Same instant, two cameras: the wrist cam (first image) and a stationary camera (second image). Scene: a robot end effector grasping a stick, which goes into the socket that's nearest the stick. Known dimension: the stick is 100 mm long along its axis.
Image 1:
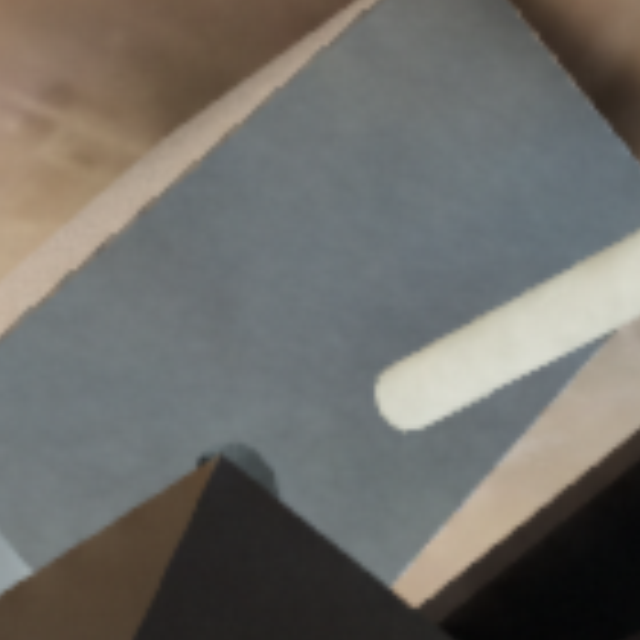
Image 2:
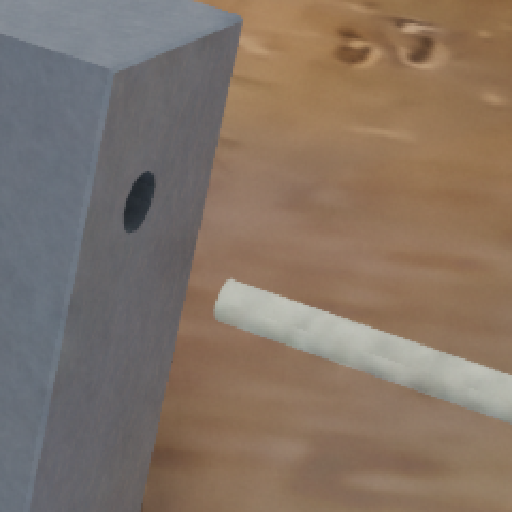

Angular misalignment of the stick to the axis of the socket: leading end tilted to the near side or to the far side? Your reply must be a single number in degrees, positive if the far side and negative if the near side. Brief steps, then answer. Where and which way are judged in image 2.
If it were straight, the stick would be seen about 71° from end-on
It's seen about 71° from end-on
Its back end leans 71 - 71 = 0°
So: 0
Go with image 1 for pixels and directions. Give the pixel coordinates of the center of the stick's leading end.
(403, 398)
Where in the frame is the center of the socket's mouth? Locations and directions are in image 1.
(237, 489)
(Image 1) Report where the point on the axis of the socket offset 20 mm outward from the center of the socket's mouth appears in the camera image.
(394, 406)
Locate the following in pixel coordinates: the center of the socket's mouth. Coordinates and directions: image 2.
(139, 202)
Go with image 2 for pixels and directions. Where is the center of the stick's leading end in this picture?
(224, 299)
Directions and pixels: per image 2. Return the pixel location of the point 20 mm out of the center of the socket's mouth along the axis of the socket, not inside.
(302, 258)
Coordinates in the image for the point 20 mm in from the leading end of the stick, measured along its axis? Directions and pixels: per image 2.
(391, 358)
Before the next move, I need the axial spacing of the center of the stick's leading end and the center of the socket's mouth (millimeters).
12.8 mm
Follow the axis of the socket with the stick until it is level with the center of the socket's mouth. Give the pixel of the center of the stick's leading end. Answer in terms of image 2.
(120, 263)
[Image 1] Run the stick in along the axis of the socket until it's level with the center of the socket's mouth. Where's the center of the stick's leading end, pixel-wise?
(304, 451)
